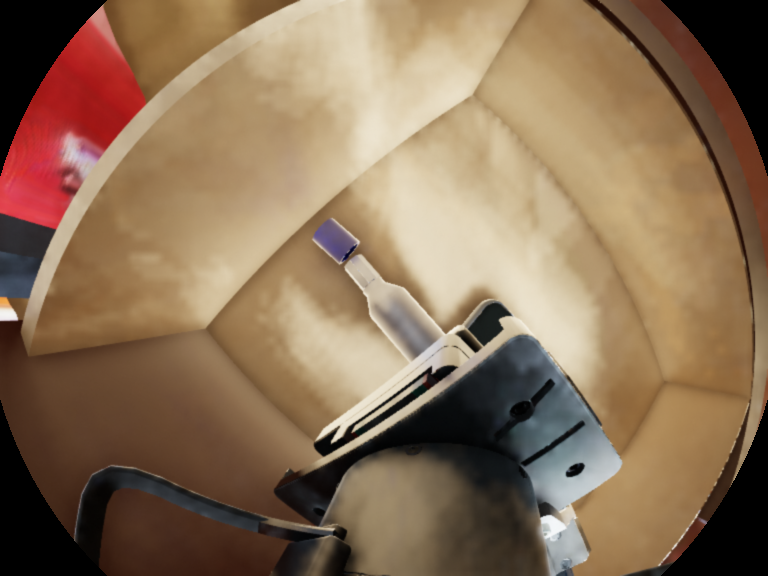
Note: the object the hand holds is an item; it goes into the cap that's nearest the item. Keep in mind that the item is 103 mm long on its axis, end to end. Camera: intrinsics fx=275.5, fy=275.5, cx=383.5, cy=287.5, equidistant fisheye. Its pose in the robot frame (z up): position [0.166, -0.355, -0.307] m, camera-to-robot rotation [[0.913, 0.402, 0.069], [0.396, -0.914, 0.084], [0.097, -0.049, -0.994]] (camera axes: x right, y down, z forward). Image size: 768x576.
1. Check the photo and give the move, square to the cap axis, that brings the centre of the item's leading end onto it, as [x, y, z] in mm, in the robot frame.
[0.6, 2.0, 5.2]
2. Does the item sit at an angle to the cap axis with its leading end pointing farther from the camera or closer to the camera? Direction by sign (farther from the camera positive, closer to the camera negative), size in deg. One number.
15
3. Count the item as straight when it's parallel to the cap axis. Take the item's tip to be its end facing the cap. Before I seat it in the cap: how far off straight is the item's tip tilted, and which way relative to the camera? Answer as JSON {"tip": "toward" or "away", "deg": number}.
{"tip": "away", "deg": 15}
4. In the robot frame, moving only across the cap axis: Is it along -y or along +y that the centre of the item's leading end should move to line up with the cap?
+y
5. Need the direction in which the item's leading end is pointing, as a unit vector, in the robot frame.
[-0.87, 0.43, -0.24]
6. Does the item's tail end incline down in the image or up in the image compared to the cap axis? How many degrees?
Down, 7°
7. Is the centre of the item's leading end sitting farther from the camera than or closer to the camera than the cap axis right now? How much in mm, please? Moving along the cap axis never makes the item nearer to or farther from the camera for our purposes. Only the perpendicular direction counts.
Can't tell exactly from this view: probably between 2 mm closer and 16 mm farther. A closer look or another angle would help.
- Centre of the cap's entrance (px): (349, 252)
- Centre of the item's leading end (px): (353, 262)
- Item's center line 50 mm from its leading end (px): (407, 324)
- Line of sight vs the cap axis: 82°
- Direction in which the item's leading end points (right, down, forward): [-0.64, -0.73, 0.22]
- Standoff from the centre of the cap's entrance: 5 mm
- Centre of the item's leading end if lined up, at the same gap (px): (355, 258)
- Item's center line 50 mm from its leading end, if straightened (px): (414, 315)
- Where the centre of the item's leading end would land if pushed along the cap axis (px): (347, 256)
